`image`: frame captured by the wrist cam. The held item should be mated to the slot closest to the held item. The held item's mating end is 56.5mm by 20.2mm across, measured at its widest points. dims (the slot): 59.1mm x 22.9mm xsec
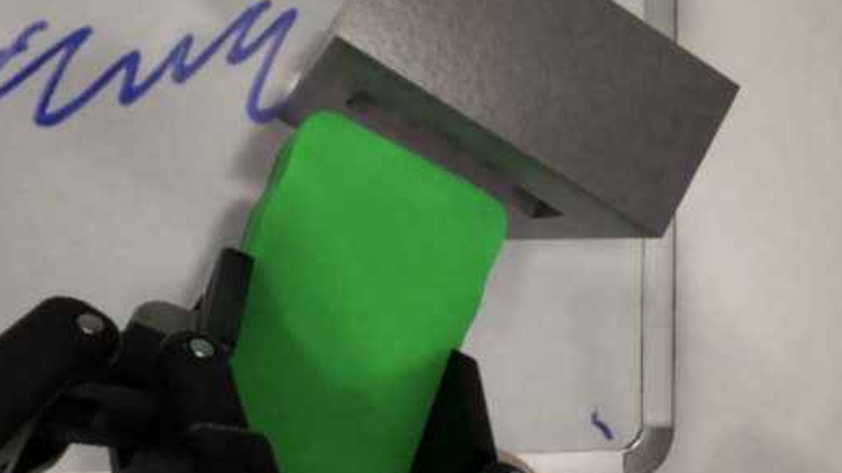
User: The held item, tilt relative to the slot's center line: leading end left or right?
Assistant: left
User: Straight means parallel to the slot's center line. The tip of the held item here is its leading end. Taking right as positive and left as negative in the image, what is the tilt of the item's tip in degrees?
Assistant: -7°
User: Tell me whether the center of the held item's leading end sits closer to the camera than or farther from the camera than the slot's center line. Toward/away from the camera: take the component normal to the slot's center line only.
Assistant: closer
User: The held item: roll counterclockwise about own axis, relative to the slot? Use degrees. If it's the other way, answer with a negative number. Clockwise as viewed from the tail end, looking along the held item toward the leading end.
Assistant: -3
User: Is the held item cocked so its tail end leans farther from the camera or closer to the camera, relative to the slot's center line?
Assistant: closer
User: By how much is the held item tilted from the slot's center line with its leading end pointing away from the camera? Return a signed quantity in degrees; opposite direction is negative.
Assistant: 10
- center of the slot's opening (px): (452, 158)
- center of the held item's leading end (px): (404, 162)
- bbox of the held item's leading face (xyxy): [303, 103, 507, 214]
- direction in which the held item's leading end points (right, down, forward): [0.36, -0.89, 0.27]
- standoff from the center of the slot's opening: 7.6 mm
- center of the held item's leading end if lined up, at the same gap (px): (437, 185)
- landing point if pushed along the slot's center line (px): (419, 136)
